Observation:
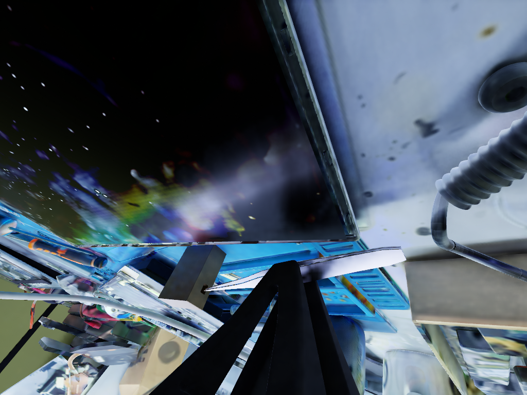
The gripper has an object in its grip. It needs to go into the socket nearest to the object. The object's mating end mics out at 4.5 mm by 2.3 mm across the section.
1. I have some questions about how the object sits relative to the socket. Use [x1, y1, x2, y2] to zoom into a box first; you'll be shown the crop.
[160, 240, 260, 340]
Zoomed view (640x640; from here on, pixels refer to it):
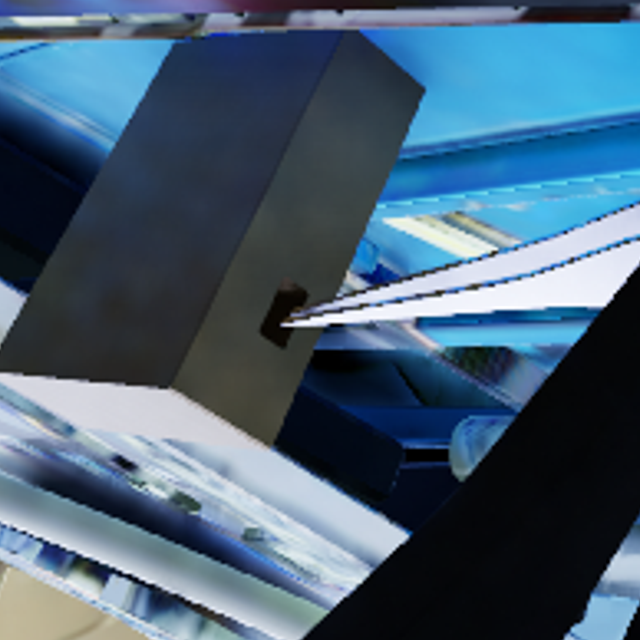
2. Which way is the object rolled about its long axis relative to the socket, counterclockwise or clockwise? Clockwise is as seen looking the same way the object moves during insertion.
clockwise
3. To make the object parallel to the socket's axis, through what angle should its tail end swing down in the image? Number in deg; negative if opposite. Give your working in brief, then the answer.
Leading end at (289,317)
30 mm back along its center line: (488,280)
If it were straight, that would be at (497,327)
The difference has a component of 46.3 px up in the image
At about 11.4 px/mm, that's 46.3 / 11.4 = 4.1 mm
Its tail end leans asin(4.1 / 30) = 8° that way, so its leading end points down in the image
So: 8
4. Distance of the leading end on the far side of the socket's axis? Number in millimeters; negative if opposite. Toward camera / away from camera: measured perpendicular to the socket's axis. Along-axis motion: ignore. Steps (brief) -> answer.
Leading end at (289,317), socket at (284,312)
Gap along the axis ≈ 3.6 mm
Pushed straight in, it lands at (267,316)
Its miss has a component of 16.1 px toward the camera
Scale that way ≈ 7.35 px/mm
Offset = 16.1 / 7.35 = 2.2 mm
So: -2.2
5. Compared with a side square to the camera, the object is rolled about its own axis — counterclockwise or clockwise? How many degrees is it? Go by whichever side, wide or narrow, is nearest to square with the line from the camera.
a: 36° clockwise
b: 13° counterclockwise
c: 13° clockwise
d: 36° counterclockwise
d
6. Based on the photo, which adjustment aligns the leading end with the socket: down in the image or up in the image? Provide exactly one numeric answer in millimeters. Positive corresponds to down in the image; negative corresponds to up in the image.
-0.5
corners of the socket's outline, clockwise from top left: (284,275), (309,293), (284,350), (257,333)
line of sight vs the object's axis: 38°
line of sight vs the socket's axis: 39°
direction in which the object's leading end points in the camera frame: [-0.77, 0.34, 0.54]
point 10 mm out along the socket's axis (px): (346,315)
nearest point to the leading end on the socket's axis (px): (306,313)
